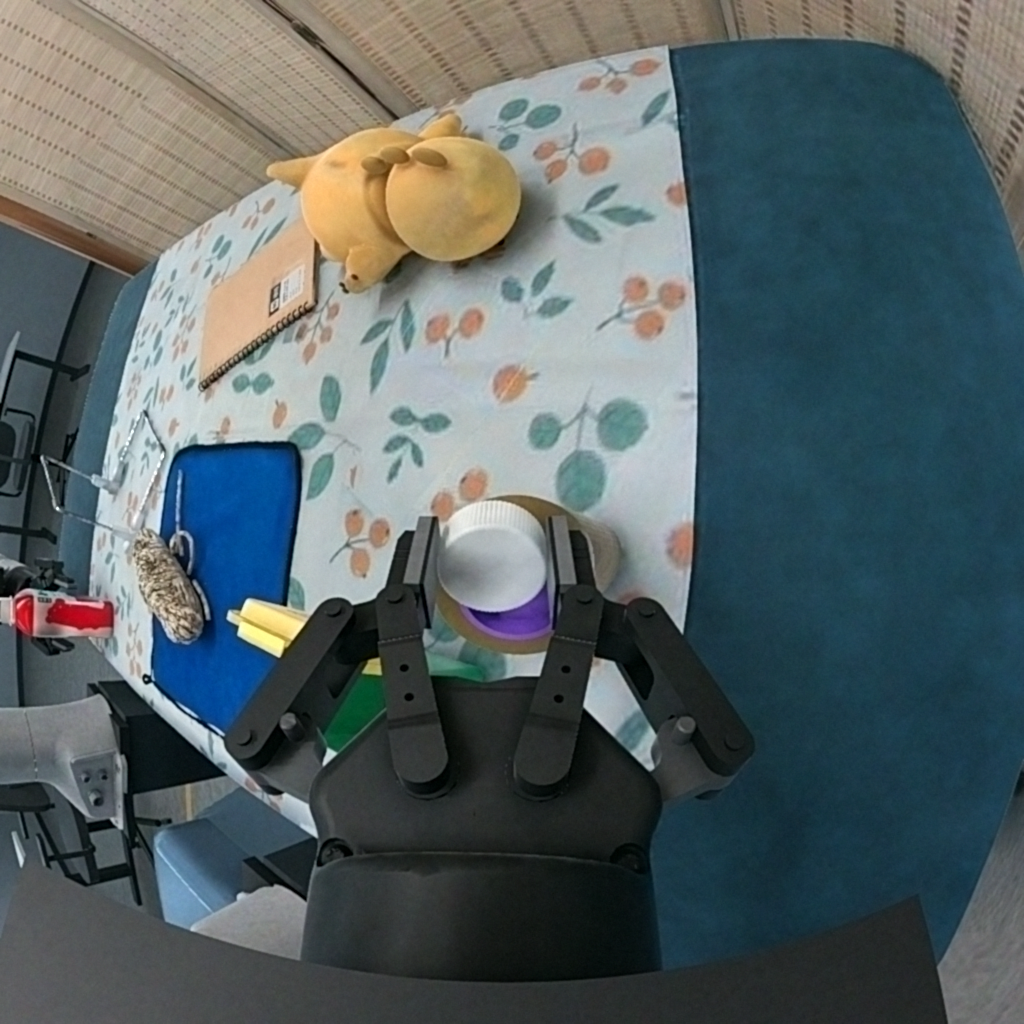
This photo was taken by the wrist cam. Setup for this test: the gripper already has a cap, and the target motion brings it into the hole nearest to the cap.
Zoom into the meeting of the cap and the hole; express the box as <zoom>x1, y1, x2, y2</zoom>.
<zoom>320, 330, 700, 710</zoom>
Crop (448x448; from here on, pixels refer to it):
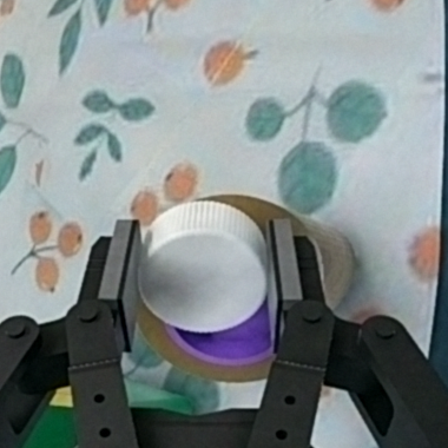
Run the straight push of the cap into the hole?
No. Swing the cap's rear end 6° left, pivoting on its leading end. Shift the cap 1.18 cm right and 2.75 cm farther from the camera. Then push it straight in.
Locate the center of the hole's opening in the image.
[227, 318]
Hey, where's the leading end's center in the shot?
[204, 254]
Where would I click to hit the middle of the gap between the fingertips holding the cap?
[203, 252]
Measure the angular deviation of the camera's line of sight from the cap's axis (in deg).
36
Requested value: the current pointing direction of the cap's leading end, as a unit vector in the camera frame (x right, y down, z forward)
[0.00, -0.53, 0.85]
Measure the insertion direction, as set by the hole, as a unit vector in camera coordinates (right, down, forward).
[0.10, -0.51, 0.85]
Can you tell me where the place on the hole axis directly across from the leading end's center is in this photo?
[226, 322]
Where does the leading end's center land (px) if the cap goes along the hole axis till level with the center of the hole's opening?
[205, 250]
